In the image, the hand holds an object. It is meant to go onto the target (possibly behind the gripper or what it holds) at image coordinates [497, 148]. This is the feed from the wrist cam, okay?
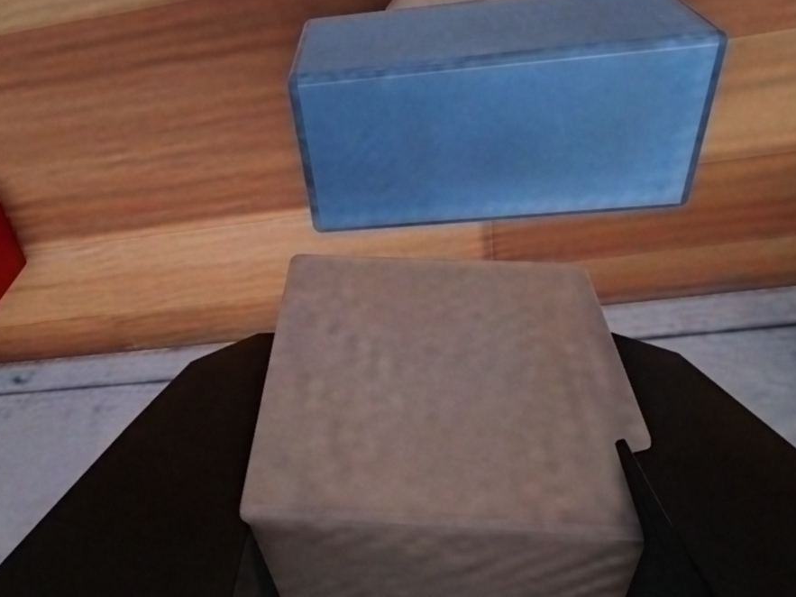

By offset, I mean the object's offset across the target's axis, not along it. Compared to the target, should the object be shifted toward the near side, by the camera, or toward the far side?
Toward the near side, 6 mm.

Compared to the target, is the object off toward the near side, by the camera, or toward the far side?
Toward the far side, 6 mm.

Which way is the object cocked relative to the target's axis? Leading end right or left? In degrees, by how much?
Right, 0.9°

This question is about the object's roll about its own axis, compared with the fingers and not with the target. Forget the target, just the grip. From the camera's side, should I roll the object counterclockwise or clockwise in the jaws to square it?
counterclockwise

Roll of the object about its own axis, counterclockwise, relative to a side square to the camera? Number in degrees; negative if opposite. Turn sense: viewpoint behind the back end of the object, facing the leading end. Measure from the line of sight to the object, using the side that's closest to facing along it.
-6.5

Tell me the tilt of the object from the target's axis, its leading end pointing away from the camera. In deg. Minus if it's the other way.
-1.0

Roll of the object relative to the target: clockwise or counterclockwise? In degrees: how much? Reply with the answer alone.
Clockwise, 6.9°

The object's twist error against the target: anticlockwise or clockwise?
The twist error is clockwise.
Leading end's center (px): [424, 353]
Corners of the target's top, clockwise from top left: [283, 78], [735, 32], [689, 211], [313, 237]
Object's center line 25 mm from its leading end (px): [436, 575]
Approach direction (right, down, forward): [0.06, -0.61, 0.79]
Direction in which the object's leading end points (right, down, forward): [0.07, -0.62, 0.78]
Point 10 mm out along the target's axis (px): [507, 182]
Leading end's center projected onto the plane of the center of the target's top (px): [413, 196]
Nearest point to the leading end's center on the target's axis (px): [543, 300]
